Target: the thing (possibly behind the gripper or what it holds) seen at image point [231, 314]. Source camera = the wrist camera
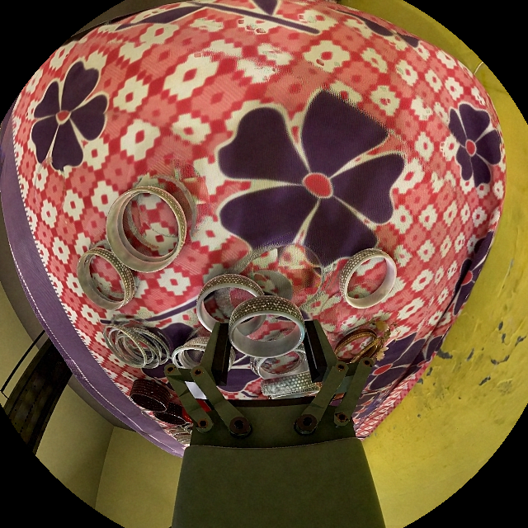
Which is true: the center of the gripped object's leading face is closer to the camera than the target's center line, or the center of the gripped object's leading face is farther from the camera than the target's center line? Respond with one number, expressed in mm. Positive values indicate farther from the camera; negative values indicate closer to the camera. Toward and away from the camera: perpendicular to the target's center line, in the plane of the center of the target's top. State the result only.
5.9
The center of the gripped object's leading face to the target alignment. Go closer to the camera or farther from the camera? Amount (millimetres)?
closer, 5.9 mm
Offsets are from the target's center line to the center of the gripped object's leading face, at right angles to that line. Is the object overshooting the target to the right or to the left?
right
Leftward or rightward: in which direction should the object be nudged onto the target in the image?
Leftward
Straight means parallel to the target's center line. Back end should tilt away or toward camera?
toward
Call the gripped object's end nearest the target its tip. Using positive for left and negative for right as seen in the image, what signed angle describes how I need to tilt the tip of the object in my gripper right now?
3°
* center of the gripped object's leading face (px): (266, 321)
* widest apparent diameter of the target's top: 70 px
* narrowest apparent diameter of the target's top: 54 px
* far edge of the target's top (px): (233, 338)
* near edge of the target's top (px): (228, 283)
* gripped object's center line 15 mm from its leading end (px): (266, 334)
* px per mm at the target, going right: 1.1
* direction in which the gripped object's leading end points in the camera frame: [-0.02, -0.52, 0.85]
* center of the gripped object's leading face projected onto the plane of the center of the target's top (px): (265, 317)
